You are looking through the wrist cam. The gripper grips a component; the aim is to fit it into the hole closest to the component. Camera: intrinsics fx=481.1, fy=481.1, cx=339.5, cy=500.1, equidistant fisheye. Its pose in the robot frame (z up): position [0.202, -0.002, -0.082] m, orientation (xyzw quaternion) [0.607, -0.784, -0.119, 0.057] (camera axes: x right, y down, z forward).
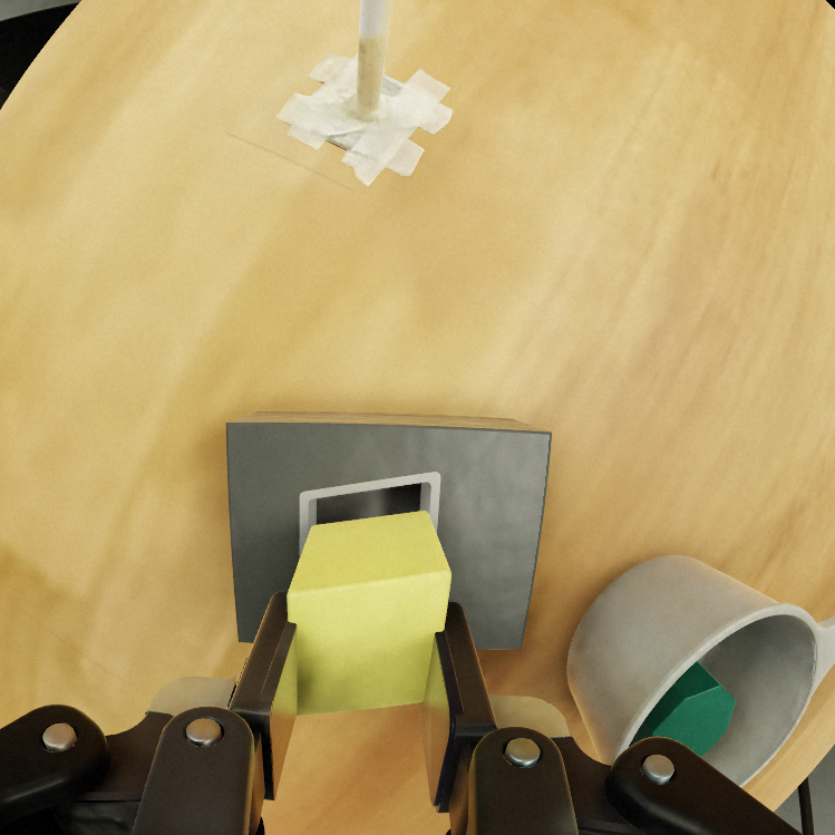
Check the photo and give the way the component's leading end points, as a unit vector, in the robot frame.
[0.05, -0.02, -1.00]
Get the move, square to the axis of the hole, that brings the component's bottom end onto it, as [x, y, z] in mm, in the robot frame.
[4.0, -0.9, 0.0]
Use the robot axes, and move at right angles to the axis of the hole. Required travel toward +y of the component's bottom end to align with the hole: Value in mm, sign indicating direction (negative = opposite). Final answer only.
-0.9
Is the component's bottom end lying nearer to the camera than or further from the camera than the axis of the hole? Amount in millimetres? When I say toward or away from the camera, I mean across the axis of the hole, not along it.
Further, 4.1 mm
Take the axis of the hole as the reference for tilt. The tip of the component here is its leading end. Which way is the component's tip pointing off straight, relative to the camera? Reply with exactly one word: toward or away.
toward
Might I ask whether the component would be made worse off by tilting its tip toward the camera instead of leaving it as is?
Yes
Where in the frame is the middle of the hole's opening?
(367, 549)
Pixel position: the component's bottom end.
(367, 570)
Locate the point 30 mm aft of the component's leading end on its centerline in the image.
(366, 640)
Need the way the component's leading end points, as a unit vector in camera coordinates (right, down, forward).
[0.06, -0.30, 0.95]
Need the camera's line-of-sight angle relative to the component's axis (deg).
26°
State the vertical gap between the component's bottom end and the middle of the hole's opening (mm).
3.9 mm
